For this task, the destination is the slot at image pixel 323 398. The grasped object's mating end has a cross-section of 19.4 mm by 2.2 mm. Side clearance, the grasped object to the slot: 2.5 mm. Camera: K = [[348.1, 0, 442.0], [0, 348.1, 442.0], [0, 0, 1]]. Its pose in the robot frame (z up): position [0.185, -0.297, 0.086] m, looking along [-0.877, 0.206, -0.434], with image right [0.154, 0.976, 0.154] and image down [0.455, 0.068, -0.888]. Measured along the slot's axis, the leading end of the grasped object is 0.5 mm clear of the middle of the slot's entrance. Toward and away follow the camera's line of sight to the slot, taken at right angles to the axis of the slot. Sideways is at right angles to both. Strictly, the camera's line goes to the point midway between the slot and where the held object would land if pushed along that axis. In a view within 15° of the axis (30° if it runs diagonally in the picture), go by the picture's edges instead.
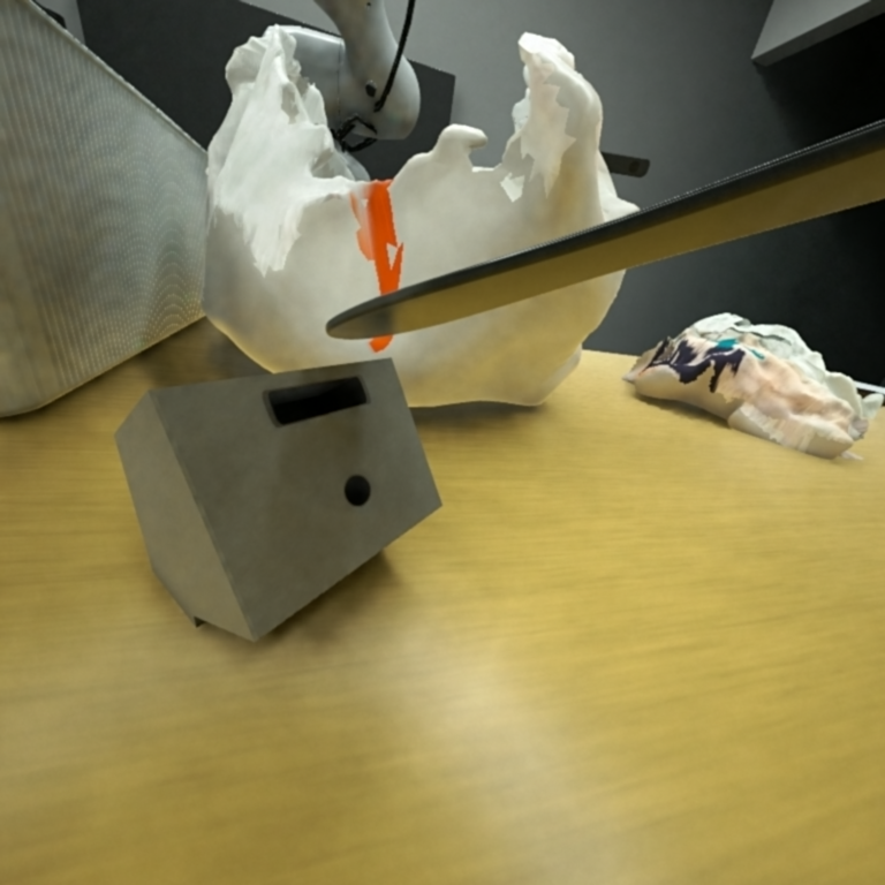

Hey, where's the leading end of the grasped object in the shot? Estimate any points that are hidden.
(338, 334)

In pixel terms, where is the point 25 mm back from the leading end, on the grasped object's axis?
(413, 311)

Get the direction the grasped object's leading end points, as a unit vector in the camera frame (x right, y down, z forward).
[-0.78, 0.00, 0.62]

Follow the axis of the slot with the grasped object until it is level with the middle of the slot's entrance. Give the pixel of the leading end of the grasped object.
(337, 335)

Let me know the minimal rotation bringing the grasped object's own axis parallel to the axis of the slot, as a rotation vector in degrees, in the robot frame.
[7, -8, 1]

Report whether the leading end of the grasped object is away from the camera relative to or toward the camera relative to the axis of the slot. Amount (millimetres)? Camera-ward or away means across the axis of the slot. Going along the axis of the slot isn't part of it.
away, 13.8 mm

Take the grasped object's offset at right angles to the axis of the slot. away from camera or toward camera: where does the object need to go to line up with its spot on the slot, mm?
toward camera, 13.8 mm

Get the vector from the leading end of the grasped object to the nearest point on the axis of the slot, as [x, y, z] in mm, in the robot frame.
[12.5, -1.4, -11.7]

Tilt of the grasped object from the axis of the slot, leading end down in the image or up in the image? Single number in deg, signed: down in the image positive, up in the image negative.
-10

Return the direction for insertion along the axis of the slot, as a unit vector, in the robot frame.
[-0.59, -0.59, -0.56]

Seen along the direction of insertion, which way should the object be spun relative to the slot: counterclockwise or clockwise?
It should be spun counterclockwise.

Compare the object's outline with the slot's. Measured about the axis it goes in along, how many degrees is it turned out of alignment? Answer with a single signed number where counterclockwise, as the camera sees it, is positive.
-9 degrees

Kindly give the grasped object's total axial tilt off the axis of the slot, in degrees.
11 deg
